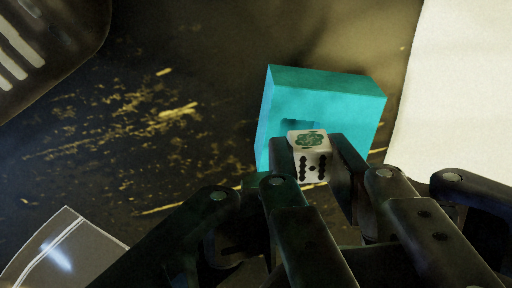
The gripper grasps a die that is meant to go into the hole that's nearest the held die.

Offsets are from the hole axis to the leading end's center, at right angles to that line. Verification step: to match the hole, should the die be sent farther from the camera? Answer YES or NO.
YES
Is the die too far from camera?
No
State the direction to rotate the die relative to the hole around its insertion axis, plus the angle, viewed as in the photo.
clockwise, 9.4°
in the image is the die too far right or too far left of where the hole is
too far right
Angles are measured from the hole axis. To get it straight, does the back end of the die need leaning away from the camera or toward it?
Toward the camera
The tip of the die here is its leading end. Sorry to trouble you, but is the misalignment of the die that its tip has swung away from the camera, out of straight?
No
